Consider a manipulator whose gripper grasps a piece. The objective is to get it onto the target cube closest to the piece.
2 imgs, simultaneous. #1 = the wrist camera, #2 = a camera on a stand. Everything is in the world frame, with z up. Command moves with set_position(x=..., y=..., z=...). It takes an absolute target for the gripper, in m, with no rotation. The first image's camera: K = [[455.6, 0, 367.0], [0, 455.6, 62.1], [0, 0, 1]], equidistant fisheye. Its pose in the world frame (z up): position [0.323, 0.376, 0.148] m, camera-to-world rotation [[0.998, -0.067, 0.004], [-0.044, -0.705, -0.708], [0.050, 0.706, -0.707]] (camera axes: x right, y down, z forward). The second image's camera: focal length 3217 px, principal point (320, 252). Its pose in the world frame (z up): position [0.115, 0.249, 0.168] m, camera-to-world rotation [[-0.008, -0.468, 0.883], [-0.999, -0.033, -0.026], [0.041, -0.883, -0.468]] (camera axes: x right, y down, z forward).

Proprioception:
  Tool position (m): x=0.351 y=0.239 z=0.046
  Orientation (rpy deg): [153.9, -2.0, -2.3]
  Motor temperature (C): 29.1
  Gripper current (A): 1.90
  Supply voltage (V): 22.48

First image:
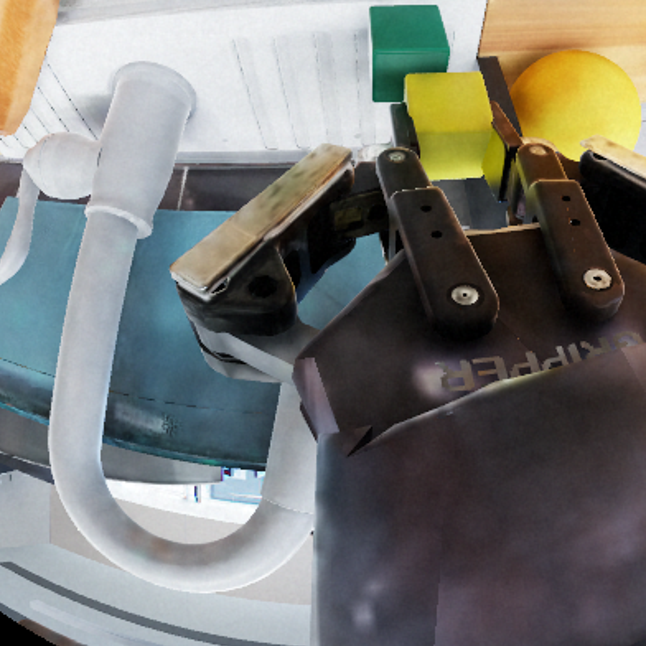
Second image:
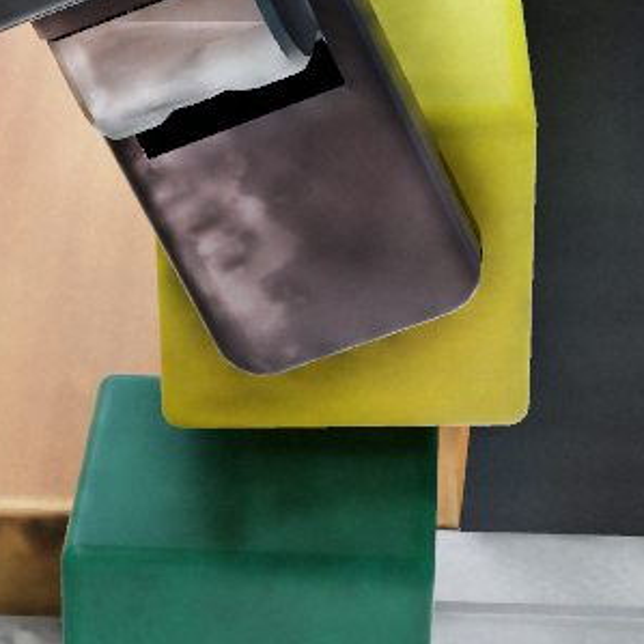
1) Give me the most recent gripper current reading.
1.90 A
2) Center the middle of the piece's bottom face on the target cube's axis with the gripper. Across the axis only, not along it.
set_position(x=0.339, y=0.246, z=0.046)
